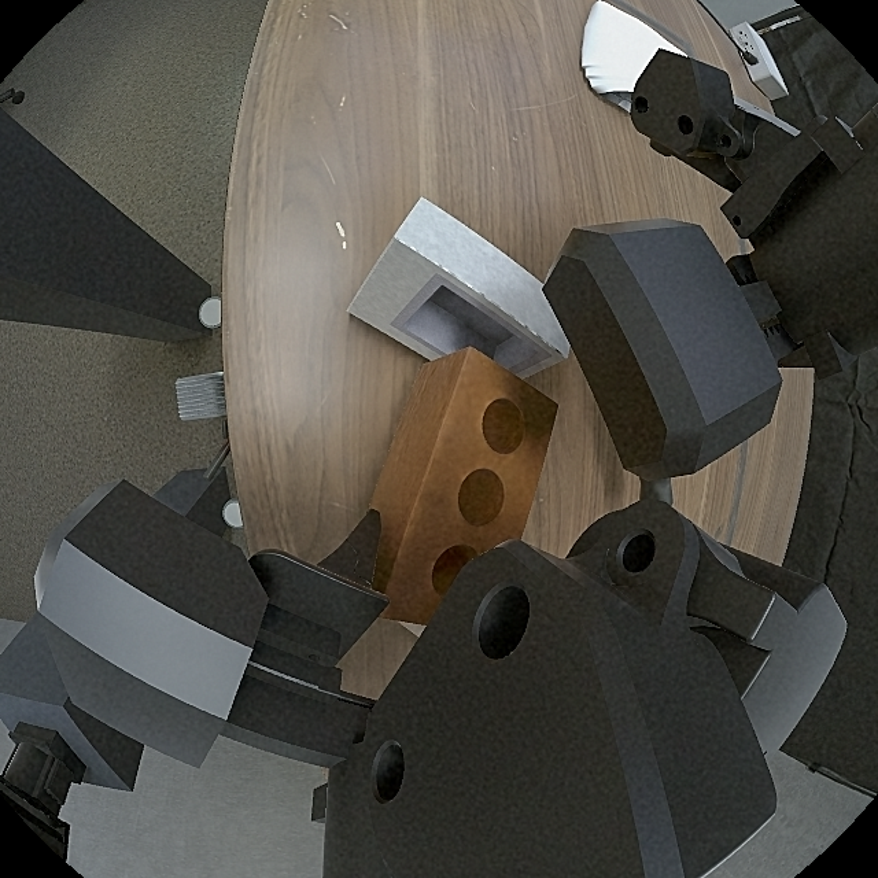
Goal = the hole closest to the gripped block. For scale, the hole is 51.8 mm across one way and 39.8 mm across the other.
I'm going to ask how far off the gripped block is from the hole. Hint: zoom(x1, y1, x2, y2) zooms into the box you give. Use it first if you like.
zoom(230, 190, 680, 640)
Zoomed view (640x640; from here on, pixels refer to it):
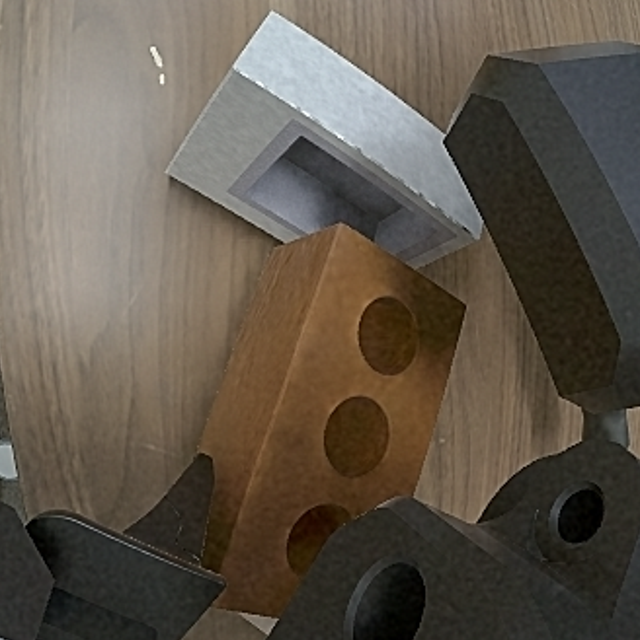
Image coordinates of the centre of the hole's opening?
[337, 210]
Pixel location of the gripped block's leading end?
[368, 275]
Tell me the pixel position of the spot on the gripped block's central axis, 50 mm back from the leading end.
[316, 434]
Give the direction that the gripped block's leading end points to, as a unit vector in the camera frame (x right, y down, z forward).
[0.32, -0.92, 0.21]
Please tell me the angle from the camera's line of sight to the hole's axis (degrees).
53°
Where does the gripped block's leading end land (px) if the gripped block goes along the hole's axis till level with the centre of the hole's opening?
[383, 225]
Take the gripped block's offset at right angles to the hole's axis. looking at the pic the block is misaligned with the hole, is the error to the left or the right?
to the right
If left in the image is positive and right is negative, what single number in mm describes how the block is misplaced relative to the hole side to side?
-15.5 mm
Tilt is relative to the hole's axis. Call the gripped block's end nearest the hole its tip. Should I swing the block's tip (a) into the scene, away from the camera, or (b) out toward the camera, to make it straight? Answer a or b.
a
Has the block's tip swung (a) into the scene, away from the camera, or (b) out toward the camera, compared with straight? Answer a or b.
b
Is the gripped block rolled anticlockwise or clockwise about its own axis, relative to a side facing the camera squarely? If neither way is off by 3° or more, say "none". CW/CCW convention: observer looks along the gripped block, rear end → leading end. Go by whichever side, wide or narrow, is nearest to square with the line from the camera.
Clockwise
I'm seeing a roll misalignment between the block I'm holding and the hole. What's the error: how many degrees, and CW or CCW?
5° CW
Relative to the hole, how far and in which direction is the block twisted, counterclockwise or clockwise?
It's twisted 5° clockwise.
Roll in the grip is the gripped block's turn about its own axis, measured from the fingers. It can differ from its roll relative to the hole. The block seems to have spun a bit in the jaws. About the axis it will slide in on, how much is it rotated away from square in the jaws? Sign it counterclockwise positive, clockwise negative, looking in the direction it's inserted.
-10°
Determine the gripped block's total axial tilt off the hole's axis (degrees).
9°
